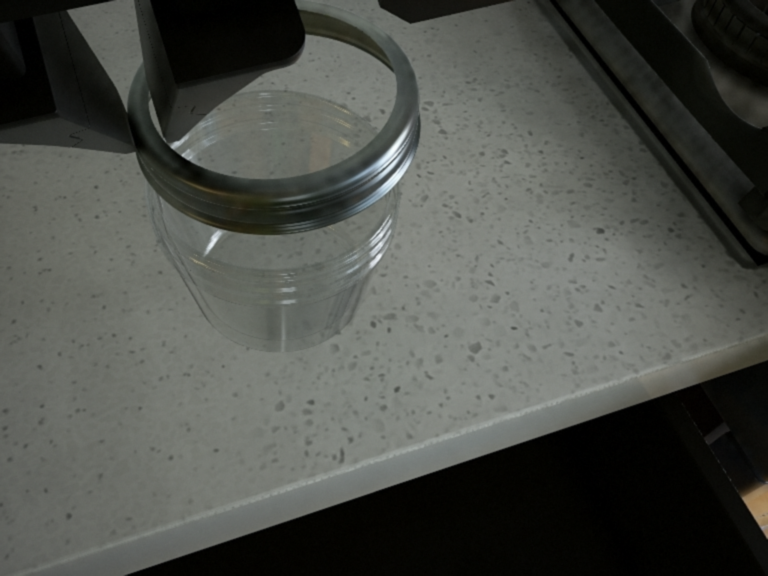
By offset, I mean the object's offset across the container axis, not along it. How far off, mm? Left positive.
-2.2 mm

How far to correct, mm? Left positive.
2.2 mm

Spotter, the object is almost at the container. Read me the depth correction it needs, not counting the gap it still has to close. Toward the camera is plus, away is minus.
+7.9 mm

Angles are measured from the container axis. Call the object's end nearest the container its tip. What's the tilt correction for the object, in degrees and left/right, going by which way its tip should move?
4° left

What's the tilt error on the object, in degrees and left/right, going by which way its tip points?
4° right
